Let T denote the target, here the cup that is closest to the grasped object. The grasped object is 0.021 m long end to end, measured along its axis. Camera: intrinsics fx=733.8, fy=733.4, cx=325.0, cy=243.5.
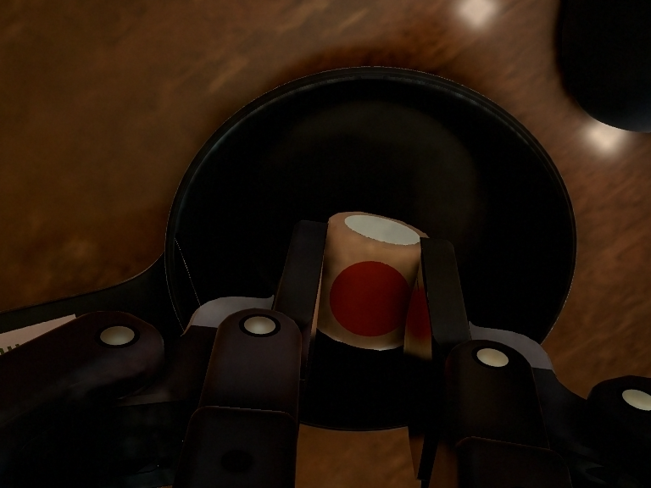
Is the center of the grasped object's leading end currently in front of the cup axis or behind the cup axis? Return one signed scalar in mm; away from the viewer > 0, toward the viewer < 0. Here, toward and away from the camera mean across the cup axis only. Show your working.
Leading end at [369, 260], cup at [368, 263]
Gap along the axis ≈ 0.0 mm
Pushed straight in, it lands at [369, 260]
Its miss has a component of 3.2 px toward the viewer
Scale that way ≈ 4.47 px/mm
Offset = 3.2 / 4.47 = 0.7 mm
Answer: -0.7
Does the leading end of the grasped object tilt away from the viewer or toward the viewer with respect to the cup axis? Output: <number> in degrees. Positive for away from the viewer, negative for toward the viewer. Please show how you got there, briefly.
Leading end at [369, 260]
20 mm back along its center line: [370, 296]
If it were straight, that would be at [370, 296]
The difference has a component of 0.7 px toward the viewer
At about 5.02 px/mm, that's 0.7 / 5.02 = 0.1 mm
Its tail end leans asin(0.1 / 20) = 0° that way
Answer: 0
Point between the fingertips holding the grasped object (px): [368, 277]
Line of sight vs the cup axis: 20°
